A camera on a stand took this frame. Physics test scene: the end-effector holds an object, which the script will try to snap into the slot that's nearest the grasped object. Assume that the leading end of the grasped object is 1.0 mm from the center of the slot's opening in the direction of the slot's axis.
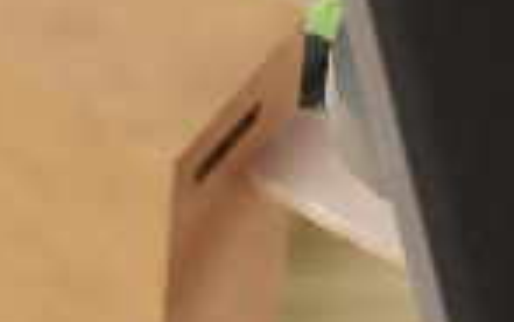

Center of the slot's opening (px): x=228, y=143
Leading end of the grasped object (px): x=269, y=139
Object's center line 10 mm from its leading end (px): x=344, y=183
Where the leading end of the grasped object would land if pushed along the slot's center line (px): x=261, y=134
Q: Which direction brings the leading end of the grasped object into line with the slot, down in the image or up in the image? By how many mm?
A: Down, 2.6 mm
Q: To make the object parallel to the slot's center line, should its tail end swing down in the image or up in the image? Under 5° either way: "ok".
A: ok
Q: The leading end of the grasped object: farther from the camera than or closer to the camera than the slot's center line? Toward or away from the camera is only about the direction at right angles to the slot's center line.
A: Farther
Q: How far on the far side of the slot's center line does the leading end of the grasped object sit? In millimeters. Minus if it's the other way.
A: 8.7
